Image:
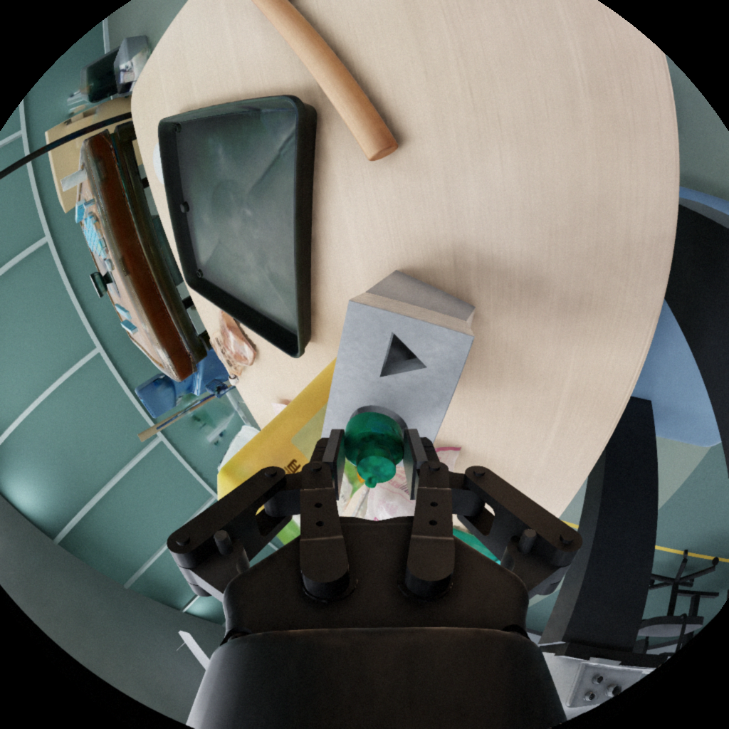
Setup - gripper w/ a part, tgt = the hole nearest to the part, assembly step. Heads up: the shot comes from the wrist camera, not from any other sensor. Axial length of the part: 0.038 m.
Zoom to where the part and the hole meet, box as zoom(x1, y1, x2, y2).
zoom(320, 350, 460, 490)
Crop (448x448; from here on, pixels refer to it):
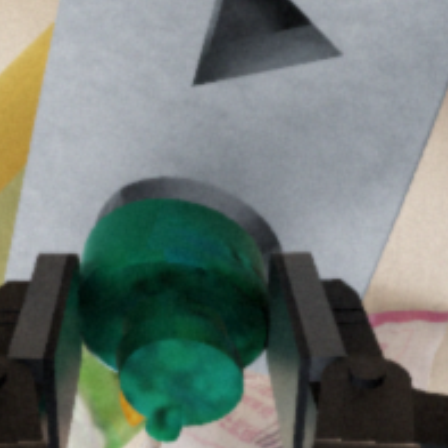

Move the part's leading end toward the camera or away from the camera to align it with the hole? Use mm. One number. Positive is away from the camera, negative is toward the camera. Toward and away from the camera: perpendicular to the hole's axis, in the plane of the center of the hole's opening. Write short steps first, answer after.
Leading end at (173, 267), hole at (188, 252)
Gap along the axis ≈ 13.9 mm
Pushed straight in, it lands at (186, 230)
Its miss has a component of 19.7 px toward the camera
Scale that way ≈ 4.11 px/mm
Offset = 19.7 / 4.11 = 4.8 mm
=> 4.8

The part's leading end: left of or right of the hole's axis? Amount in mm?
Left, 1.8 mm

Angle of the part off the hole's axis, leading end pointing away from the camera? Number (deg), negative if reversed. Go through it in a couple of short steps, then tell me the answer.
Leading end at (173, 267)
30 mm back along its center line: (179, 361)
If it were straight, that would be at (138, 364)
The difference has a component of 12.9 px toward the camera
At about 4.62 px/mm, that's 12.9 / 4.62 = 2.8 mm
Its back end leans asin(2.8 / 30) = 5° that way, so its leading end points away from the camera
=> 5

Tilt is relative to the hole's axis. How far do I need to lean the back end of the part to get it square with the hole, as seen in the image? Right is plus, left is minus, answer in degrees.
-12°

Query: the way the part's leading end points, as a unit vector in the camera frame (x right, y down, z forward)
[-0.01, -0.31, 0.95]
